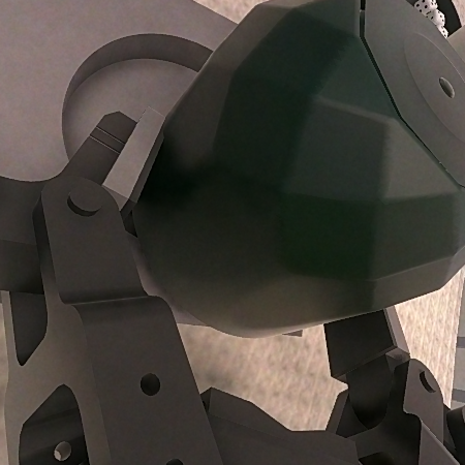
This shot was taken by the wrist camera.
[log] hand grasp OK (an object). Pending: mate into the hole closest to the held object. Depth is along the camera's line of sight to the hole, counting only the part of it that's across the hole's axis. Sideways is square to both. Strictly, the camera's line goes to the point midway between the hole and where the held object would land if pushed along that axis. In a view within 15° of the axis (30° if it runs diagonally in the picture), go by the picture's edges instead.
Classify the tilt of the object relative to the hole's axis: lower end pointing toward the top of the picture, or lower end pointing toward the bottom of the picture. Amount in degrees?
down, 4 degrees

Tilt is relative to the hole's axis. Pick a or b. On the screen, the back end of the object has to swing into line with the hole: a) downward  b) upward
a

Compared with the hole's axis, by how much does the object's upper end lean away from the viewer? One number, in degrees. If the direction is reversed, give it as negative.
10

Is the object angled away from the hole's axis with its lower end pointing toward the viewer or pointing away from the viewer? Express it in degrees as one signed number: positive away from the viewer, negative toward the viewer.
-10

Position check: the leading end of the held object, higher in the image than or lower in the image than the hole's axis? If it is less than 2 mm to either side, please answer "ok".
lower

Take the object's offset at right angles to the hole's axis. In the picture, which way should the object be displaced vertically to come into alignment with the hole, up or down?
Up

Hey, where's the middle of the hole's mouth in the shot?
(188, 137)

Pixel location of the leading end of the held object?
(247, 214)

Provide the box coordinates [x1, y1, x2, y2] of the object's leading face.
[130, 113, 332, 337]

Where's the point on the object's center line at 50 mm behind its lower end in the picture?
(373, 132)

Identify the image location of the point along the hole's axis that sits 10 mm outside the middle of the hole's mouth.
(199, 125)

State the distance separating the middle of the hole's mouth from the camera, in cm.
13.0 cm

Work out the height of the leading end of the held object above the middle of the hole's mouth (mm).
9.6 mm

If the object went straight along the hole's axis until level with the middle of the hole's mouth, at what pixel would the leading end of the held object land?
(234, 220)

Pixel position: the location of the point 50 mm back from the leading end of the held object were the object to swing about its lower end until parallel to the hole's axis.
(366, 163)
